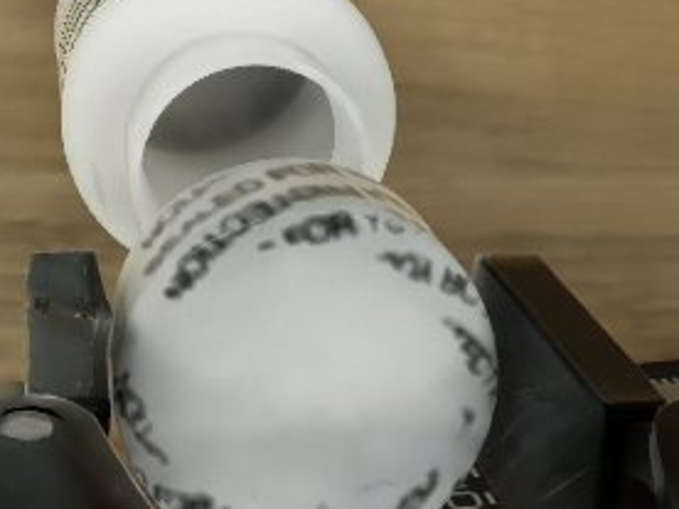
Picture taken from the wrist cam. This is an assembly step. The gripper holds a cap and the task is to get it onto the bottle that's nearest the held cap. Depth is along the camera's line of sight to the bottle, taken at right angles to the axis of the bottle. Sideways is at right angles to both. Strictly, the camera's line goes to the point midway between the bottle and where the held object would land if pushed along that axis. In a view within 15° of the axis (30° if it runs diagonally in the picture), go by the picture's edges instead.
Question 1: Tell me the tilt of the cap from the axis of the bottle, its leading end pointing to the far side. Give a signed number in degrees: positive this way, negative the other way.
+1

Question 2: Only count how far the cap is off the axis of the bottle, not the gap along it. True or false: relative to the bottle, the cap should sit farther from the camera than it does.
False
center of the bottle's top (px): (251, 173)
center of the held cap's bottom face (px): (283, 323)
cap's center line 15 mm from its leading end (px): (309, 382)
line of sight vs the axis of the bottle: 20°
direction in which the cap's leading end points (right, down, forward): [-0.06, -0.27, 0.96]

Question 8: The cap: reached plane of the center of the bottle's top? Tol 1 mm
no
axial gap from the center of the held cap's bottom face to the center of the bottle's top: 29.5 mm
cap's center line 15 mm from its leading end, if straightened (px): (307, 385)
